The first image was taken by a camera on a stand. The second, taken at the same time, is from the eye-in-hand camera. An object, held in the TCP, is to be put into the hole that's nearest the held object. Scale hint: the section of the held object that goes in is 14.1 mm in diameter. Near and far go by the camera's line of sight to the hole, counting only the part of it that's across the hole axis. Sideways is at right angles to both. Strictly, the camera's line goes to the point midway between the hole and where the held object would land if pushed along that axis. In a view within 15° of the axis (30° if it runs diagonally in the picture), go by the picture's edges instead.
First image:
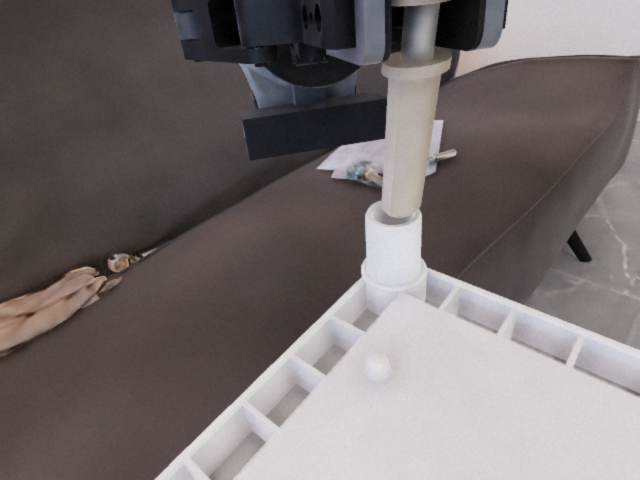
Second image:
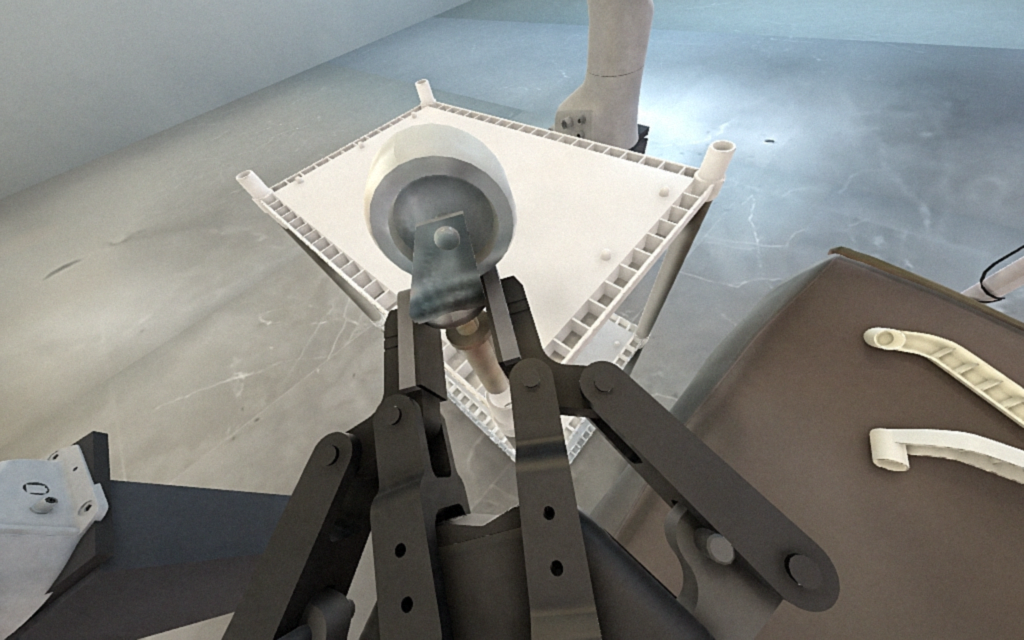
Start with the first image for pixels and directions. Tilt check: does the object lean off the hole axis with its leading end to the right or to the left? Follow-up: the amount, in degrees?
2° left
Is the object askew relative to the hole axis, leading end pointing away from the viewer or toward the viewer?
away
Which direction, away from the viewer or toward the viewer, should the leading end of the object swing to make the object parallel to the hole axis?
toward
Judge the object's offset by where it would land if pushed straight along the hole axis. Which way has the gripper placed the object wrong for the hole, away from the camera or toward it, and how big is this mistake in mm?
Toward the camera, 2.9 mm.
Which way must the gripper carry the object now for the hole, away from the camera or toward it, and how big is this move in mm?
Away from the camera, 2.9 mm.
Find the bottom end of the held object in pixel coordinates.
(400, 209)
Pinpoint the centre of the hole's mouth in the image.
(393, 212)
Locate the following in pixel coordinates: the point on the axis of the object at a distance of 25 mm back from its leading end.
(404, 145)
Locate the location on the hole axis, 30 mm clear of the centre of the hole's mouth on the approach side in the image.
(392, 132)
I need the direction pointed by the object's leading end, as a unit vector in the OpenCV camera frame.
[0.08, 0.75, 0.66]
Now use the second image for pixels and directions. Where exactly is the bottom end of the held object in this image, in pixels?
(498, 384)
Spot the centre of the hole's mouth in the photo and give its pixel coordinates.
(503, 392)
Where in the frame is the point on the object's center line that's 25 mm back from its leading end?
(487, 360)
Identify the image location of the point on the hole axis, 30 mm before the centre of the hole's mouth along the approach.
(492, 369)
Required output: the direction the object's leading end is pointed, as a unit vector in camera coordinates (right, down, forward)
[0.17, 0.62, 0.77]
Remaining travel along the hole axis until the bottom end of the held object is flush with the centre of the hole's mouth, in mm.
3.0 mm
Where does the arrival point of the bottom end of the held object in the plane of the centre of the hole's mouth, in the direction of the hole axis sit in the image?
(499, 386)
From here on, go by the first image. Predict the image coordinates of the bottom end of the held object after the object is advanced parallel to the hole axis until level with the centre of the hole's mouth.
(400, 216)
